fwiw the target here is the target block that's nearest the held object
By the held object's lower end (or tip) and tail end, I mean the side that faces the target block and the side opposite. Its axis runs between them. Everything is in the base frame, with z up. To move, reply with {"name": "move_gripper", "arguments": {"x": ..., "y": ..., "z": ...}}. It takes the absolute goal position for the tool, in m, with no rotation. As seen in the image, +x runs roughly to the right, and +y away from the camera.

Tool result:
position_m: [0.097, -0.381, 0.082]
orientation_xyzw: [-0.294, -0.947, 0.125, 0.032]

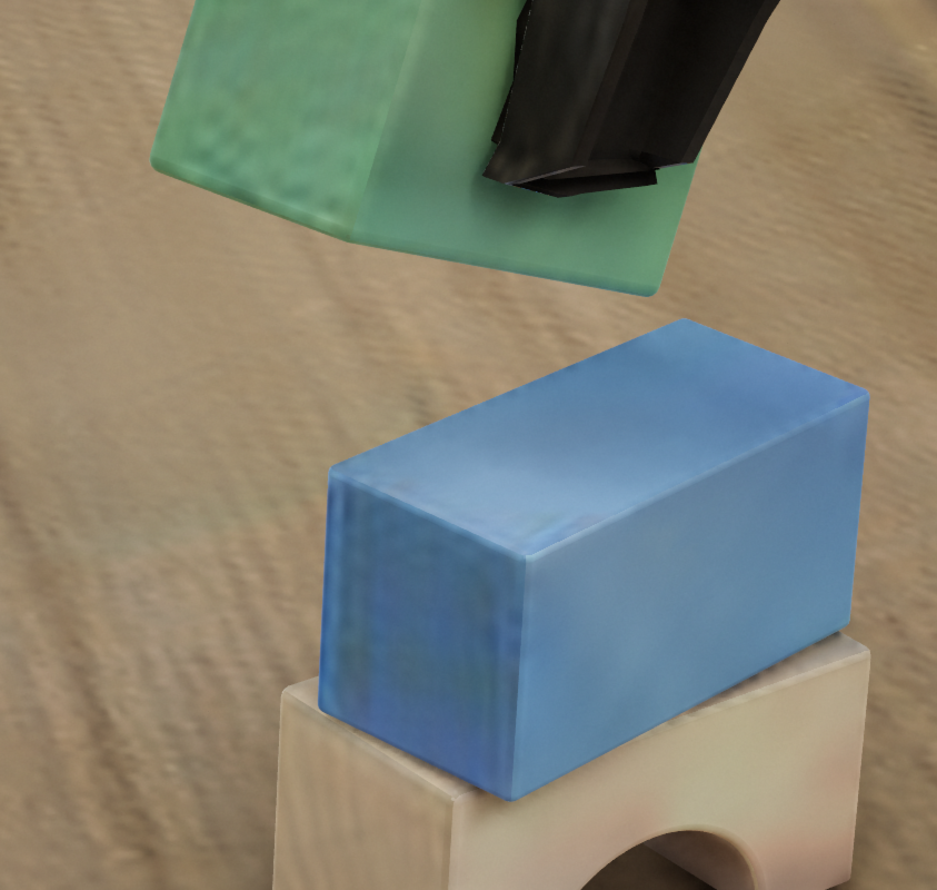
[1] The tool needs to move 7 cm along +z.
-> {"name": "move_gripper", "arguments": {"x": 0.097, "y": -0.381, "z": 0.152}}

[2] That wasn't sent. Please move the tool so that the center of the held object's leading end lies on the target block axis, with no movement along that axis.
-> {"name": "move_gripper", "arguments": {"x": 0.120, "y": -0.390, "z": 0.082}}
